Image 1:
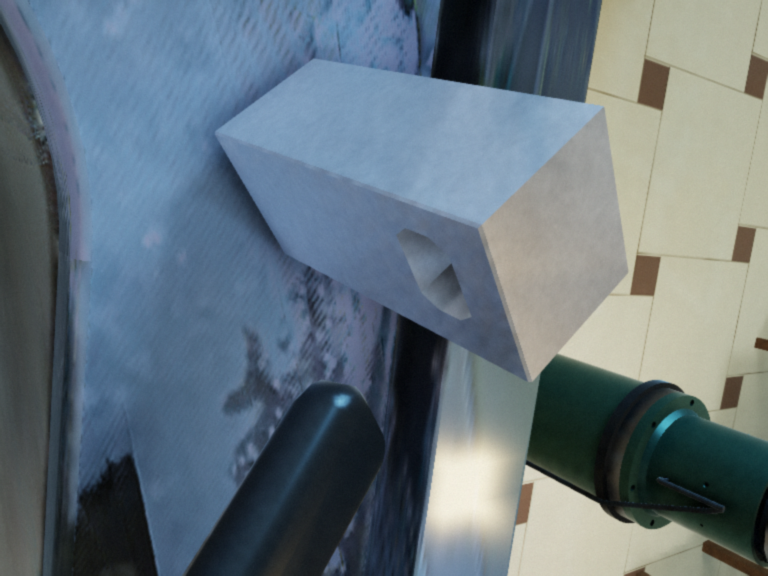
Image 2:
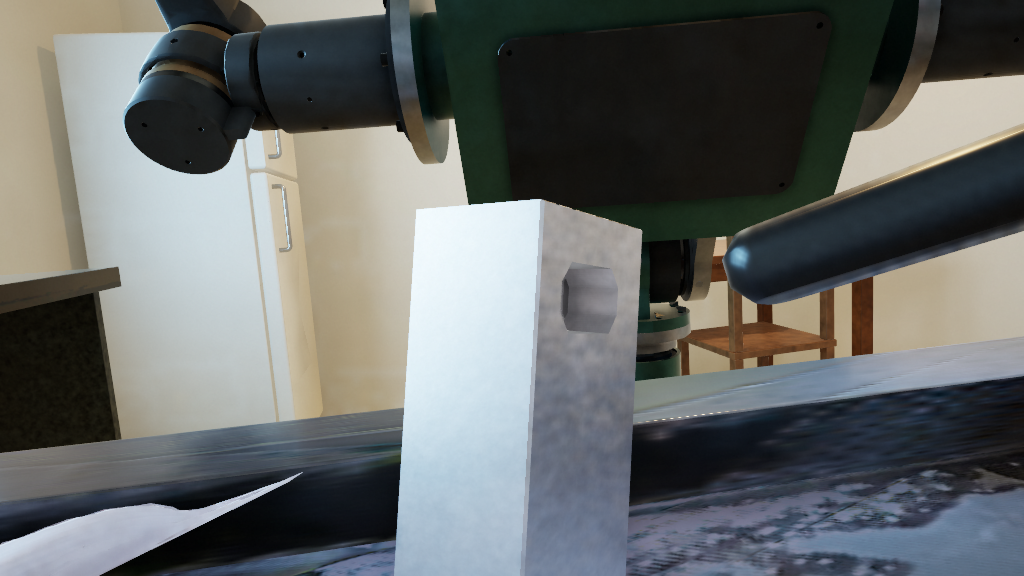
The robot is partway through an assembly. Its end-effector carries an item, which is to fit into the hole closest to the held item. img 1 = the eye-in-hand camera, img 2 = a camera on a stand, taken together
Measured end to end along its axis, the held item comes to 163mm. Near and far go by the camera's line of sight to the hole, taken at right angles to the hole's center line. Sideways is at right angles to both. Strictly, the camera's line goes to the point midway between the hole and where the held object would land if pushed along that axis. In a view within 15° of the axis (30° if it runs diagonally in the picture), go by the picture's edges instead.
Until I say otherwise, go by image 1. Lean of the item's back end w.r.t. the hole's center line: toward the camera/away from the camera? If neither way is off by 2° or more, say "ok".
Toward
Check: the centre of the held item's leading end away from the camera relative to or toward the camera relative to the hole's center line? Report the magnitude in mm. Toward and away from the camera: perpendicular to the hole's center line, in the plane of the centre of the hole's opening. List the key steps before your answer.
Image 1: leading end at (355, 402), hole at (434, 276)
Image 2: leading end at (735, 277), hole at (591, 299)
Let g be the gap along the axis, d the offset away from image 1's camera, and s the offset downward in image 1
s ≈ 5.5 mm
In image 1 it looks 21.8 mm out along the axis: 0.92 g + 0.4 d - 0.01 s = 21.8
In image 2 it looks -4.4 mm across the axis (down is positive): 0.7 d - 0.71 s = -4.4
Solving: g = 24.1 mm, d = -0.7 mm
So: Toward, 0.7 mm
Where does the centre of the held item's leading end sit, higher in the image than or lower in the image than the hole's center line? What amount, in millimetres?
Lower, 5.5 mm
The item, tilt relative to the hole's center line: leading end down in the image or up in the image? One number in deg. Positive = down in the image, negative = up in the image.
-12
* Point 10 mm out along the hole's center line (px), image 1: (392, 316)
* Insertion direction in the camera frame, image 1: [0.68, -0.65, 0.34]
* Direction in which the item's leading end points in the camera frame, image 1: [0.44, -0.69, 0.58]
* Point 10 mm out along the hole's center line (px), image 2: (642, 301)
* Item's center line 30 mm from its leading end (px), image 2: (960, 201)
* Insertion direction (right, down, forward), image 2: [-0.78, -0.02, 0.62]
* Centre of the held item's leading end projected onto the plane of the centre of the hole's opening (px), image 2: (601, 275)
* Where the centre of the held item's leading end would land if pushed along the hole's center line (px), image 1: (458, 298)
